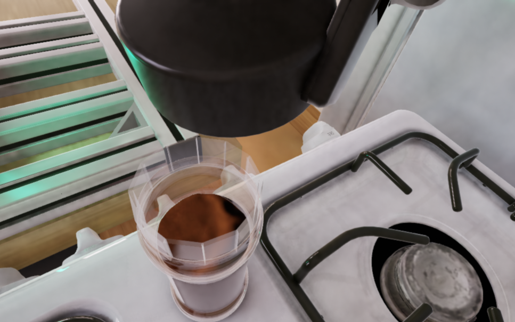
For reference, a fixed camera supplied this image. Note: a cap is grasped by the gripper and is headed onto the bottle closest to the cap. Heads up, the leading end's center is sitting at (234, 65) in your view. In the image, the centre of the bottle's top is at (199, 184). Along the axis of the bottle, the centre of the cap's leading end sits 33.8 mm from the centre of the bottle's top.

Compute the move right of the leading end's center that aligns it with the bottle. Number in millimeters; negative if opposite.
-11.8

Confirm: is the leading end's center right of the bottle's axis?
Yes

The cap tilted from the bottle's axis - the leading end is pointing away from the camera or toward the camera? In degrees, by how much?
Away, 8°

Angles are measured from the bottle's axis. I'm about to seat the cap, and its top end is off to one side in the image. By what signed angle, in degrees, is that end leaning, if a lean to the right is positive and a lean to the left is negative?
-8°

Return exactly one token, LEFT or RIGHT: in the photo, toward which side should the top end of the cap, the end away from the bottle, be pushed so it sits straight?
RIGHT

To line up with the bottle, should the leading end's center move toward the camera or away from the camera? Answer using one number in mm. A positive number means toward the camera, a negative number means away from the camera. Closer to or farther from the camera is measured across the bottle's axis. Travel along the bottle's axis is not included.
16.9

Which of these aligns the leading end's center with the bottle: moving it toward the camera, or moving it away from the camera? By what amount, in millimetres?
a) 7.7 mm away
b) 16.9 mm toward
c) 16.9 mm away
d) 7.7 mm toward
b
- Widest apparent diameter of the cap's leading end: 180 px
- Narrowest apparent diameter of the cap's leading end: 127 px
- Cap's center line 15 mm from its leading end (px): (228, 13)
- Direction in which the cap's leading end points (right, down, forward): [0.00, 0.47, 0.88]
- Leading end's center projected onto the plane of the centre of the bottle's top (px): (231, 145)
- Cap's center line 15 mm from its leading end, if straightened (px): (236, 8)
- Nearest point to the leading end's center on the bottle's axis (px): (189, 104)
